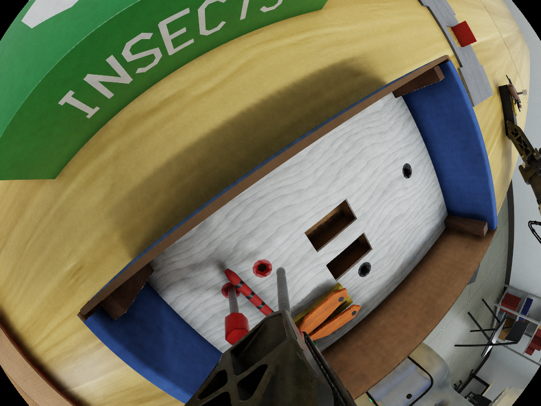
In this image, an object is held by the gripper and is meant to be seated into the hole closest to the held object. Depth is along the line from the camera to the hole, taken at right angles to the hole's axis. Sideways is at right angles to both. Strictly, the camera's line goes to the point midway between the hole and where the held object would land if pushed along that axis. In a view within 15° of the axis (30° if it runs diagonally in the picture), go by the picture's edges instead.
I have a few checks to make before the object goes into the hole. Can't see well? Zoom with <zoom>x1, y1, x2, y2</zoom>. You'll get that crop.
<zoom>220, 220, 320, 320</zoom>
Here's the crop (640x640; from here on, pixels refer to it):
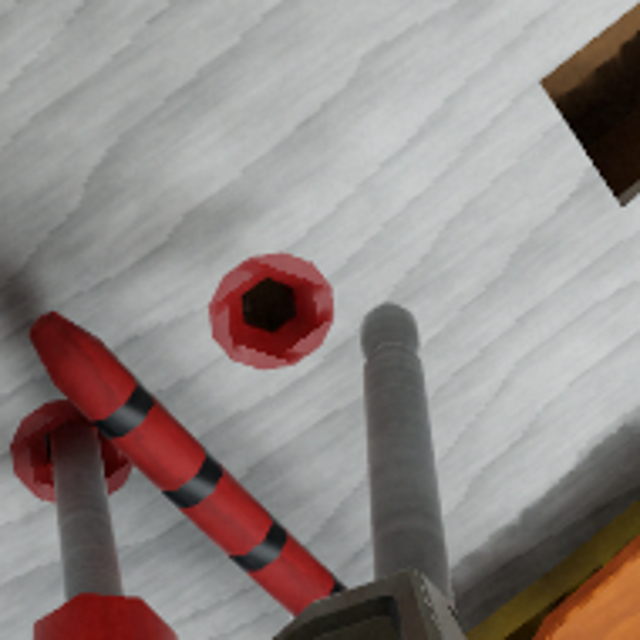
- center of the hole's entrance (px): (272, 312)
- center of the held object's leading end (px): (387, 310)
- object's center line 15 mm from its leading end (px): (398, 433)
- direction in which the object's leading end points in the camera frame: [-0.01, -0.23, 0.97]
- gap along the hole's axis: 13.2 mm
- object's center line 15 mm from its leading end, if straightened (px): (451, 401)
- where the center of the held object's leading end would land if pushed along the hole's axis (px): (343, 247)
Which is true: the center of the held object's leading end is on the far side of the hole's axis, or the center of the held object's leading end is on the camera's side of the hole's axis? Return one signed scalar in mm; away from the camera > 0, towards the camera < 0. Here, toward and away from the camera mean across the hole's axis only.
-1.8
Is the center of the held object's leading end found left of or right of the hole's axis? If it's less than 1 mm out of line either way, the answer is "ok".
right
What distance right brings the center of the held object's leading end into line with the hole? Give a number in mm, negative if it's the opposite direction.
-7.5
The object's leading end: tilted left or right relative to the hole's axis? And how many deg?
14.5° right
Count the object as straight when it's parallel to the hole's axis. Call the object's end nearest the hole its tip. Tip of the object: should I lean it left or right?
Left.
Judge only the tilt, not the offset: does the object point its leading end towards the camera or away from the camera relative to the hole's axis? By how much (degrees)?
1.4° towards
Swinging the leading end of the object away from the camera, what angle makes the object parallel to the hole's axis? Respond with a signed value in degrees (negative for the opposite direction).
1.4
